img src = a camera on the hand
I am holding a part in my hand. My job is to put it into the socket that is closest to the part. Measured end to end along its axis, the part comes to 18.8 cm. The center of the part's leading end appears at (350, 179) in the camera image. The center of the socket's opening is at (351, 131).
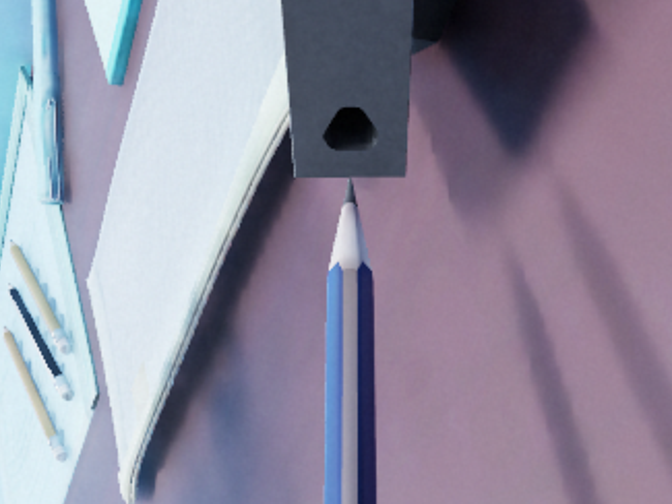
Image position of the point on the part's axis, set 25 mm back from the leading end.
(350, 306)
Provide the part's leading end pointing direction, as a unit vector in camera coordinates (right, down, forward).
[-0.01, -0.89, 0.45]
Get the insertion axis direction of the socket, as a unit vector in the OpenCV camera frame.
[-0.01, -0.82, 0.57]
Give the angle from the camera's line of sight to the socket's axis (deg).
38
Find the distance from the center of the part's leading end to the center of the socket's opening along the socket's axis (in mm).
6.1
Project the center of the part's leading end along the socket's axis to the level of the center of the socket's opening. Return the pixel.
(350, 154)
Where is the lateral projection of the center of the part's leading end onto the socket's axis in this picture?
(351, 156)
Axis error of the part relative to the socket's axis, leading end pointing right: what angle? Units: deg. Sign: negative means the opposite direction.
0
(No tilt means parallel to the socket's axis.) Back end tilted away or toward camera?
away
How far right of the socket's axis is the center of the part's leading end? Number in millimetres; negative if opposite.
-0.1
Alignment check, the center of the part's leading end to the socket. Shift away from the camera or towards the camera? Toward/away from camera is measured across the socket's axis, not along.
towards
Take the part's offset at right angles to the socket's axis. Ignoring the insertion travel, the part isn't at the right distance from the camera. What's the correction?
Bring it closer to the camera.
